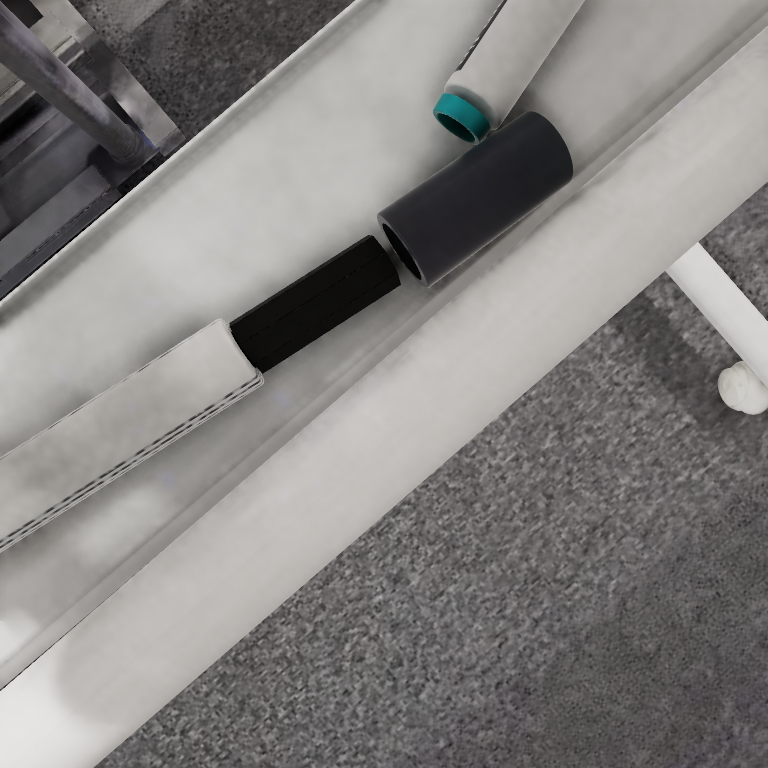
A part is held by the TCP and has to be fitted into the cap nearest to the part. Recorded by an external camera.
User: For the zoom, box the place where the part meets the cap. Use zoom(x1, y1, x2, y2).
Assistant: zoom(240, 150, 480, 390)
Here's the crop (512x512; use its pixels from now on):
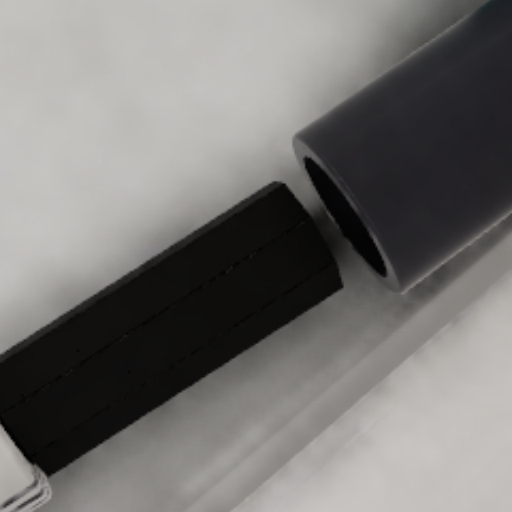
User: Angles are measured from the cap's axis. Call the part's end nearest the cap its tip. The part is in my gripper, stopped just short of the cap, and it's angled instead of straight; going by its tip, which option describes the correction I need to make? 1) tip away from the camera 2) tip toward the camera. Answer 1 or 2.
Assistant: 2
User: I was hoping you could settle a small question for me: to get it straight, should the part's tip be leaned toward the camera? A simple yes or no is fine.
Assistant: Yes
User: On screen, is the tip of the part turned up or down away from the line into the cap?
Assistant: down
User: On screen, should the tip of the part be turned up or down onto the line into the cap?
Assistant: up
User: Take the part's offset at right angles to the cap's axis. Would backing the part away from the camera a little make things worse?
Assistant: Yes
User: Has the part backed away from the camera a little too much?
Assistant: Yes
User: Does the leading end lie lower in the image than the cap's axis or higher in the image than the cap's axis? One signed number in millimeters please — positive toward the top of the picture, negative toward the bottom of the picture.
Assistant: 0.8
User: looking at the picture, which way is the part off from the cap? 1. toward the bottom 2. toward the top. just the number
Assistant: 2
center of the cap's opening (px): (348, 215)
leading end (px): (308, 234)
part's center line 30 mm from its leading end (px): (73, 384)
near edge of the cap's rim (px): (357, 208)
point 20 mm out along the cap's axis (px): (194, 325)
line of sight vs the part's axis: 80 degrees
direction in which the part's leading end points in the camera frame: [0.83, -0.55, 0.07]
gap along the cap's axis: 4.1 mm
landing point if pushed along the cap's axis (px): (339, 211)
